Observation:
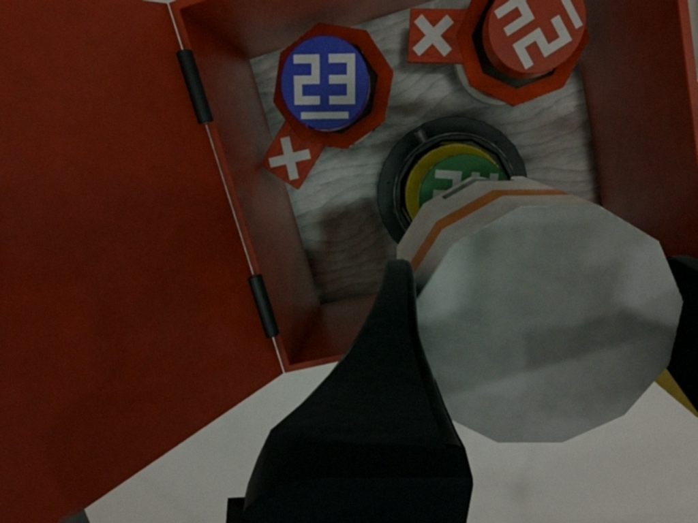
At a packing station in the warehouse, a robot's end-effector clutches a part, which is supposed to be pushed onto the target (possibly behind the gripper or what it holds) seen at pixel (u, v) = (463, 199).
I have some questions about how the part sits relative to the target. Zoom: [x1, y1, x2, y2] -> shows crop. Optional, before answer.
[310, 80, 670, 440]
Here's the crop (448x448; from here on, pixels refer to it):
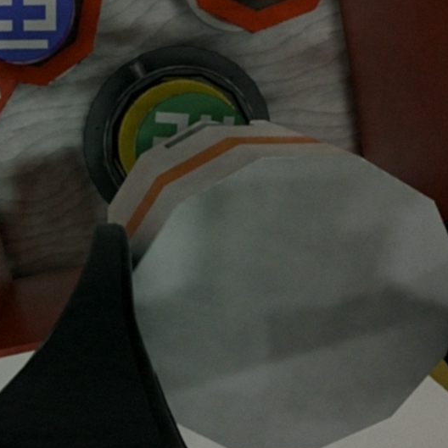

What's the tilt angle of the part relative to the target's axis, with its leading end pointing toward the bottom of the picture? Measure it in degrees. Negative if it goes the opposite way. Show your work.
Leading end at (222, 235)
30 mm back along its center line: (259, 279)
If it were straight, that would be at (249, 266)
The difference has a component of 12.9 px toward the bottom of the picture
At about 4.36 px/mm, that's 12.9 / 4.36 = 3.0 mm
Its back end leans asin(3.0 / 30) = 6° that way, so its leading end points toward the top of the picture
Answer: -6

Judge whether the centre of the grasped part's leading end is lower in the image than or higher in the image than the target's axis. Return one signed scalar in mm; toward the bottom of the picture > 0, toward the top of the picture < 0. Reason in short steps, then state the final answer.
Leading end at (222, 235), target at (191, 148)
Gap along the axis ≈ 19.7 mm
Pushed straight on, it lands at (208, 220)
Its miss has a component of 72.1 px toward the bottom of the picture
Scale that way ≈ 3.29 px/mm
Offset = 72.1 / 3.29 = 21.9 mm
Answer: 21.9

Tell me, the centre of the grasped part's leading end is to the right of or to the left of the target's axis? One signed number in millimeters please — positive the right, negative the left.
6.4

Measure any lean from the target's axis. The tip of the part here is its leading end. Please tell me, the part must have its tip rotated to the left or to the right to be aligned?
To the right.

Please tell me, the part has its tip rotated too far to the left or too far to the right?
Too far to the left.
